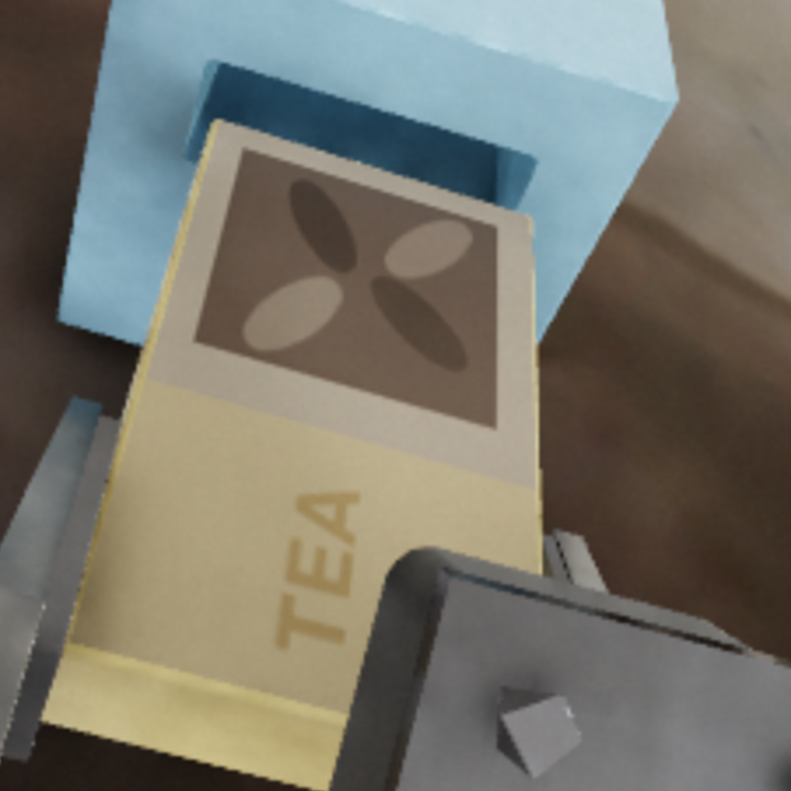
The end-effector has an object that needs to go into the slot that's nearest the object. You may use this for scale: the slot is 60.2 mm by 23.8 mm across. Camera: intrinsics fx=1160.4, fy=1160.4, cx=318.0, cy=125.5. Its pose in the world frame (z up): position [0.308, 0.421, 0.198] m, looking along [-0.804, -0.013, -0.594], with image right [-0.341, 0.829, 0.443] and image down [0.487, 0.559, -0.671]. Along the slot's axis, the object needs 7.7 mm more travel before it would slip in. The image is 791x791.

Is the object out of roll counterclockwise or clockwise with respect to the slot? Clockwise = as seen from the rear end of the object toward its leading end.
clockwise
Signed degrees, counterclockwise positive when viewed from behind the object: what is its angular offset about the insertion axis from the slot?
-3
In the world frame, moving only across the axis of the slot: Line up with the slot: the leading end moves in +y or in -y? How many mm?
3 mm -y
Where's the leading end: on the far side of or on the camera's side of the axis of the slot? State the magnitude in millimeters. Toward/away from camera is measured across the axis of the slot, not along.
4 mm to the far side
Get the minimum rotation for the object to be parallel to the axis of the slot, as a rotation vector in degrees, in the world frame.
[0, -2, -3]
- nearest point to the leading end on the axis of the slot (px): x=351, y=186
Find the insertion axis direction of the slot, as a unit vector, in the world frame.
[-0.98, -0.22, 0.00]
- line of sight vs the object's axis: 45 degrees
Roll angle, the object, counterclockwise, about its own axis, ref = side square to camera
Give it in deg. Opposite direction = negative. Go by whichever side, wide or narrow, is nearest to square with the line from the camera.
-13
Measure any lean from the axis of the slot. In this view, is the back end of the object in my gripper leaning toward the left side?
No
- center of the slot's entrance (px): x=356, y=158
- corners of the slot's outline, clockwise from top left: x=206, y=57, x=542, y=158, x=494, y=252, x=182, y=159
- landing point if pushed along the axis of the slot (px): x=363, y=178
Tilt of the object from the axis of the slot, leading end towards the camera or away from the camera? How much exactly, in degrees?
3 degrees towards
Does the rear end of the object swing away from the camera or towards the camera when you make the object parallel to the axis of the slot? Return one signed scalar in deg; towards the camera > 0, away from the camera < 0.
3
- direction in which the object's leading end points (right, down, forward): [0.12, -0.65, 0.75]
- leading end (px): x=357, y=206
